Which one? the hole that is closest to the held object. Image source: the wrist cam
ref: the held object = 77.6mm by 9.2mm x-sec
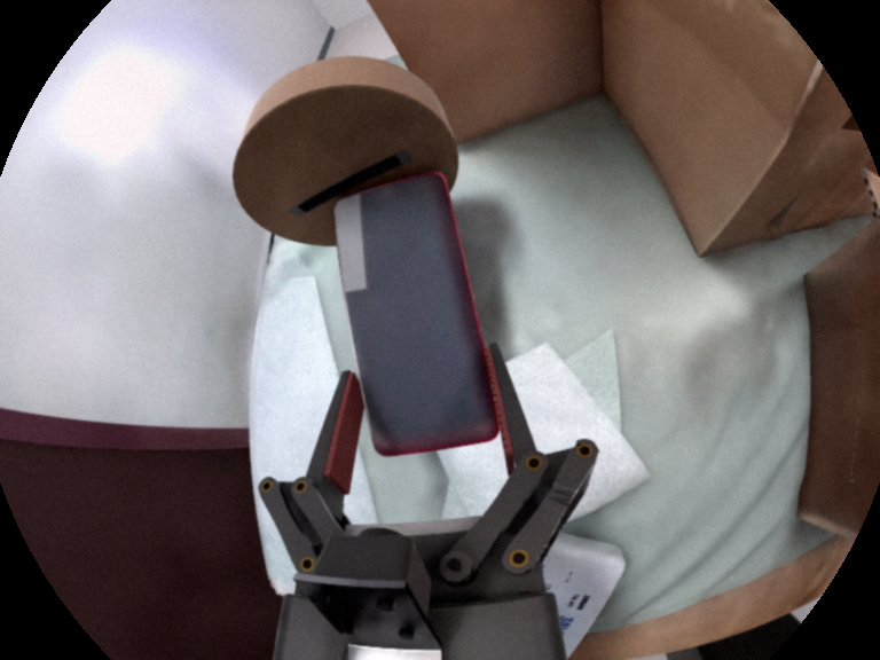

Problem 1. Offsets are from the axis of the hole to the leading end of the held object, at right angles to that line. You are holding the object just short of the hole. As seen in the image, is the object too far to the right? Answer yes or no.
Yes
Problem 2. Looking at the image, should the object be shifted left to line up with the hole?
Yes
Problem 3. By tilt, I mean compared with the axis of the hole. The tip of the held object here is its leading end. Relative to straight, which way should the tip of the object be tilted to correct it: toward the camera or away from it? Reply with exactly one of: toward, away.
away
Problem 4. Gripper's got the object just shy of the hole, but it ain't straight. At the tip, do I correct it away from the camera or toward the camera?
Away
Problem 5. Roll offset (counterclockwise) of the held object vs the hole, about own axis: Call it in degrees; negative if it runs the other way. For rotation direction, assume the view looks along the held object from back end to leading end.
-11
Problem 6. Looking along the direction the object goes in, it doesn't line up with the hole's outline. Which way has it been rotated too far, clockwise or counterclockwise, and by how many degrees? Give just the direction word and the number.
clockwise 11
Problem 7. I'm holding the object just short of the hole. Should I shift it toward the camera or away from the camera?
I should shift it toward the camera.
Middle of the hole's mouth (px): (346, 184)
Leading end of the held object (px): (387, 186)
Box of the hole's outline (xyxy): [296, 154, 402, 212]
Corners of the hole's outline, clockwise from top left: (296, 206), (395, 154), (402, 164), (305, 212)
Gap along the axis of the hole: 3.8 mm
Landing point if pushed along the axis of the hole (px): (386, 182)
